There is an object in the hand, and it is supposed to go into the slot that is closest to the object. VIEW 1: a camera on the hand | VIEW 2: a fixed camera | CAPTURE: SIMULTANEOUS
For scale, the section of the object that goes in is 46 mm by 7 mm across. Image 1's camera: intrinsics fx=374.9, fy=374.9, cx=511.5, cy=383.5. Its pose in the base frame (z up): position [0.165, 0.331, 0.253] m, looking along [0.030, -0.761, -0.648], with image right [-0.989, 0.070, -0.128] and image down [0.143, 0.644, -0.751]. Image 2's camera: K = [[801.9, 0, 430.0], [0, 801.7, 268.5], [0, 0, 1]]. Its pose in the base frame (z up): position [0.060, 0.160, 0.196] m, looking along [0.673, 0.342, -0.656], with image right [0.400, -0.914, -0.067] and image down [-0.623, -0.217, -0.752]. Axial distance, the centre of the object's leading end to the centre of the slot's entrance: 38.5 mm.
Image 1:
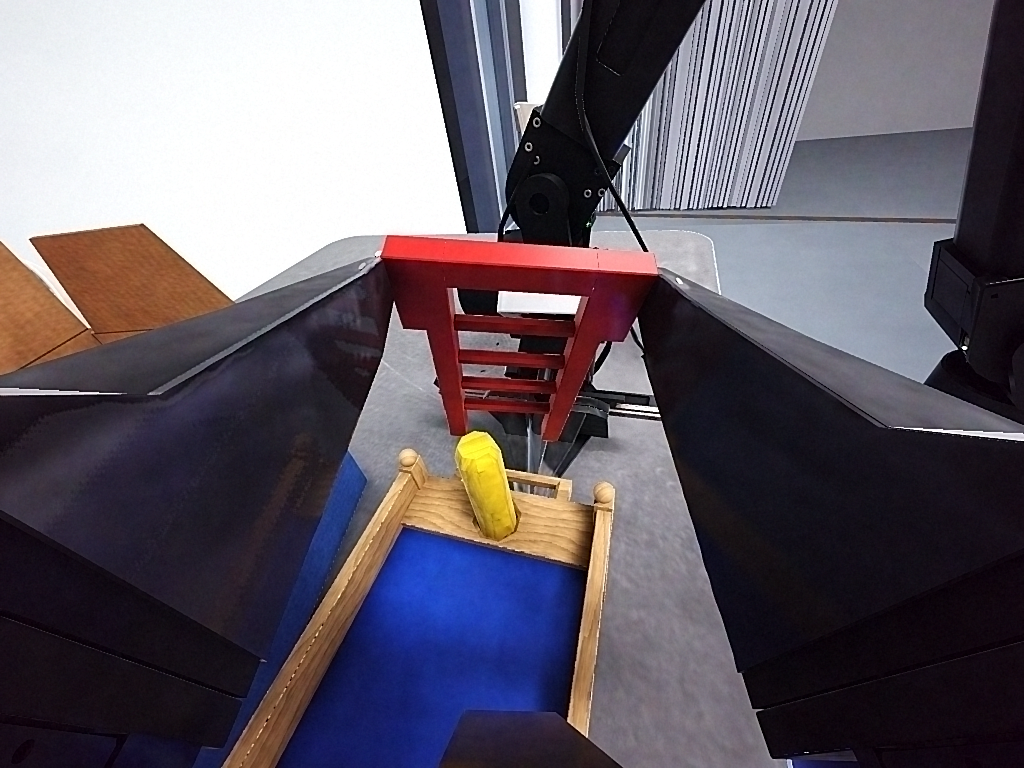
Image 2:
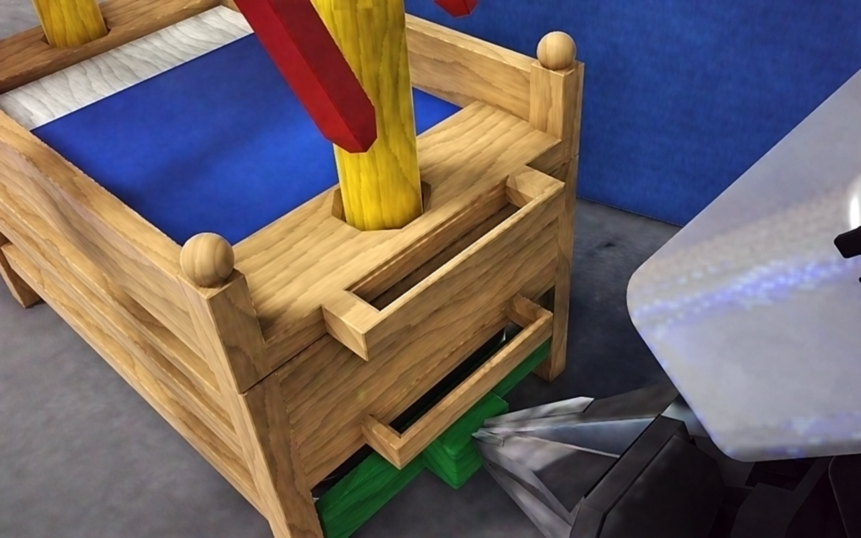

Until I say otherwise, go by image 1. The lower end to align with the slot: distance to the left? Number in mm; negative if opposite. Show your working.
Lower end at (504, 434), slot at (509, 481)
Gap along the axis ≈ 38.5 mm
Pushed straight in, it lands at (514, 484)
Its miss has a component of 4.3 px to the right
Scale that way ≈ 1.95 px/mm
Offset = 4.3 / 1.95 = 2.2 mm
Final answer: 2.2
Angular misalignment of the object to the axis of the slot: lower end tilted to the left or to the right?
left
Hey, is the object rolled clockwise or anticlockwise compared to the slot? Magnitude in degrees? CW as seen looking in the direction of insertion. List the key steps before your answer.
Across its lower end, its midline runs from (454, 432) to (553, 437)
Matched to the slot, that would run from (457, 421) to (552, 448)
So it's rolled about 14° anticlockwise
Final answer: anticlockwise, 14°
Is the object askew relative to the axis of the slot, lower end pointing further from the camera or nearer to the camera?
further
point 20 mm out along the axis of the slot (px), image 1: (504, 456)
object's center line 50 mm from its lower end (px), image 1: (509, 377)
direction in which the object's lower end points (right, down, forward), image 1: [-0.05, 0.50, 0.87]
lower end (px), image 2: (418, 74)
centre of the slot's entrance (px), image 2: (449, 237)
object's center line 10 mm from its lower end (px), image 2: (392, 25)
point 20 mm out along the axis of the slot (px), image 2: (444, 156)
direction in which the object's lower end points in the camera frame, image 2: [0.44, 0.68, 0.59]
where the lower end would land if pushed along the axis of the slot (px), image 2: (432, 241)
